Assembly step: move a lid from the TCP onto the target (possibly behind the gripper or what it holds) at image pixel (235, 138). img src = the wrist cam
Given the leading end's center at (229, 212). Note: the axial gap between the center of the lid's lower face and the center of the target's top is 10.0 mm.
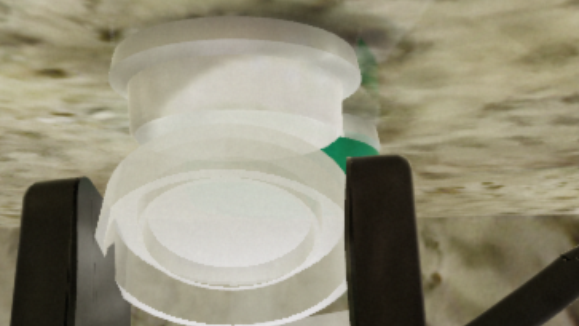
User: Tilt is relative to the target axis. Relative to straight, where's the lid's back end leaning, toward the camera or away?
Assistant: It's leaning toward the camera.
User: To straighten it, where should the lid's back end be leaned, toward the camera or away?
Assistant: It should be leaned away from the camera.
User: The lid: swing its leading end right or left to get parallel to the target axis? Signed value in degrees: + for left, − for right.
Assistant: 1
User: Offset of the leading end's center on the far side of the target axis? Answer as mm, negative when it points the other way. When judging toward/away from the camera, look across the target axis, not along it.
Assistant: -2.3
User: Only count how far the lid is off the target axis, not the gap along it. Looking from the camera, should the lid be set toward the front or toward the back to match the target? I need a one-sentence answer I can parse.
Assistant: It should be set toward the back.
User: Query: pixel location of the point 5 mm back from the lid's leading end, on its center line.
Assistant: (228, 244)
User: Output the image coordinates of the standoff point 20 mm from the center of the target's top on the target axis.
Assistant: (233, 294)
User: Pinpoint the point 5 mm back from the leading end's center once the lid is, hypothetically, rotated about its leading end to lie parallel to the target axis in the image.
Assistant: (229, 252)
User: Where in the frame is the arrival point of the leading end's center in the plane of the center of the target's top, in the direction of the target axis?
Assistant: (230, 133)
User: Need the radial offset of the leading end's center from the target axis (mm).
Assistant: 2.4 mm
